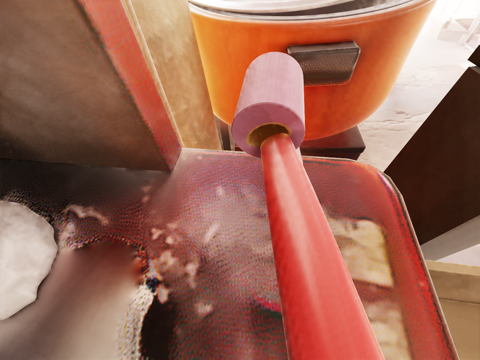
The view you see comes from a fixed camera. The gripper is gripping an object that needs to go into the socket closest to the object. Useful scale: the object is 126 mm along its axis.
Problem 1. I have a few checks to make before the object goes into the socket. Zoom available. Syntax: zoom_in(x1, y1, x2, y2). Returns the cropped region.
zoom_in(190, 100, 350, 260)
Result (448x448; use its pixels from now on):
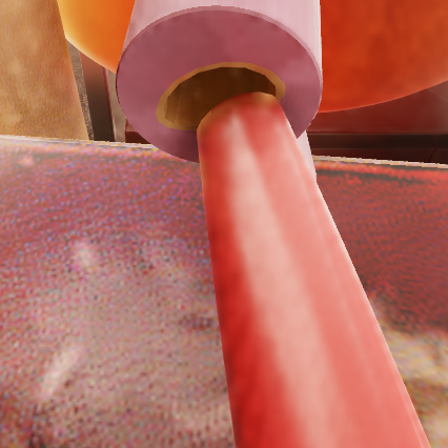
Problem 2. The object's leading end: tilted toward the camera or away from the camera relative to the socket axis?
away
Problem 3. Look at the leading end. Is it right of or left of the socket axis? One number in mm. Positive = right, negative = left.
3.5
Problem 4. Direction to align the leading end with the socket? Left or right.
left
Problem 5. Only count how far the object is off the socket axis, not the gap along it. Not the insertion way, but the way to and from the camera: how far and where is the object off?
1.2 mm too far from the camera
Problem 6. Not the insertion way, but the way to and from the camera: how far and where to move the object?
1.2 mm closer to the camera
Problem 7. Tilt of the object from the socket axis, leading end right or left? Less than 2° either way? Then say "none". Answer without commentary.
left
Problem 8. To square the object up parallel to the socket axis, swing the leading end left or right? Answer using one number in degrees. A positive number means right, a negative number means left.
9.1
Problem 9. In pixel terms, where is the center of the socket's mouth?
x=215, y=98
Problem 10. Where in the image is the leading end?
x=235, y=113
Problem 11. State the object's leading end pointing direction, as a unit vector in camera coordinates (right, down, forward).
[0.00, -0.63, 0.78]
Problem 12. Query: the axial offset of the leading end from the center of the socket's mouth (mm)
1.9 mm
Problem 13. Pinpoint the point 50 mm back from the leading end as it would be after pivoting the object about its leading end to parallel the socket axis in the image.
x=208, y=415
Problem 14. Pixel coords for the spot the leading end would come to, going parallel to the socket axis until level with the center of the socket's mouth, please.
x=236, y=104
